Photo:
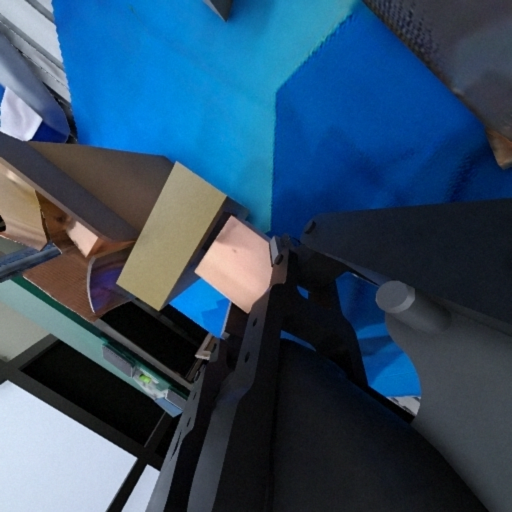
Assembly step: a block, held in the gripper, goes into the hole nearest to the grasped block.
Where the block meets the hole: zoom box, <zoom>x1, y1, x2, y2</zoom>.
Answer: <zoom>110, 150, 280, 320</zoom>
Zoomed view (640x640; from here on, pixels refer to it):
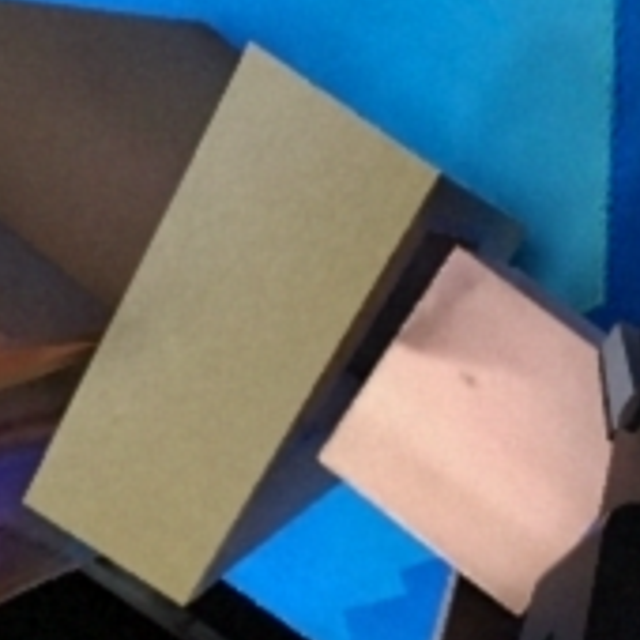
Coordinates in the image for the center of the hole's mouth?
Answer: (402, 330)
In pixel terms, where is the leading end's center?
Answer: (430, 350)
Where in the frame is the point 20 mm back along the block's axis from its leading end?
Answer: (502, 404)
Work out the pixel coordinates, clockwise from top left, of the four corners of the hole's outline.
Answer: (427, 230), (480, 243), (384, 396), (300, 443)
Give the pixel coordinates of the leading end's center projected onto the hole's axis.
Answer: (436, 353)
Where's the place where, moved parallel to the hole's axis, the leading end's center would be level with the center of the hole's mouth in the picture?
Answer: (392, 324)
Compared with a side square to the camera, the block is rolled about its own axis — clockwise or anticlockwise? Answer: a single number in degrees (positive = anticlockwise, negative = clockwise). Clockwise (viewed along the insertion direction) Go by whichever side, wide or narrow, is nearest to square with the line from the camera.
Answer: +14
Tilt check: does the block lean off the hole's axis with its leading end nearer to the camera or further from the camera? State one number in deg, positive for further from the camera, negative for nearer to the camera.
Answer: +5
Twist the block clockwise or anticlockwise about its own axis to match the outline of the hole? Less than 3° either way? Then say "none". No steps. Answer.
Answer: none
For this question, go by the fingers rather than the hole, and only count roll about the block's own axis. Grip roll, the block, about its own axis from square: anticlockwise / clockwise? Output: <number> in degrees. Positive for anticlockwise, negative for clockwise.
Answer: -10
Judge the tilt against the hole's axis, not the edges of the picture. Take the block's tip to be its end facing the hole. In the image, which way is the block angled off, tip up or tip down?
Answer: Tip up
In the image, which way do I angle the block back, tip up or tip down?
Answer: Tip down
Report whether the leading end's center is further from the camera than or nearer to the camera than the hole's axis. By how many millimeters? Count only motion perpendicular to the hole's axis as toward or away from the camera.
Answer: Unclear from this view: probably between 24.0 mm nearer and 6.0 mm nearer. A closer look or another angle would help.
